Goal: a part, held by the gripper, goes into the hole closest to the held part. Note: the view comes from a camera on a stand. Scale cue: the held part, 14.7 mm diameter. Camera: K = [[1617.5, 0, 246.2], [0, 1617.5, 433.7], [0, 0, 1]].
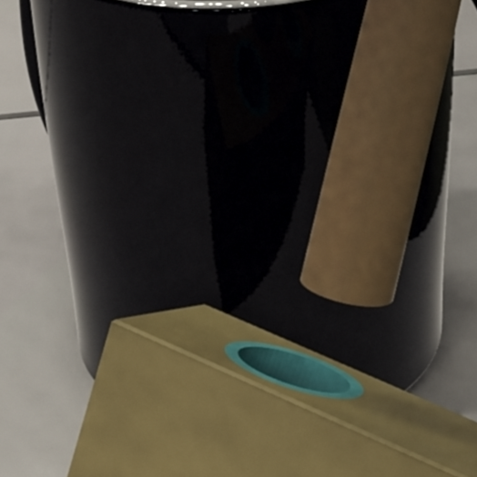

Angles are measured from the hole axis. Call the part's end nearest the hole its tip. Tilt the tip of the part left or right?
Left
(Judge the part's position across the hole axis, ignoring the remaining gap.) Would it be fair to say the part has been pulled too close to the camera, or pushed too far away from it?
pulled
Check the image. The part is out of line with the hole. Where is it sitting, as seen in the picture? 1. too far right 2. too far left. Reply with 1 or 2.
1
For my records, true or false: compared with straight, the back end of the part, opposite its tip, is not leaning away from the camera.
True
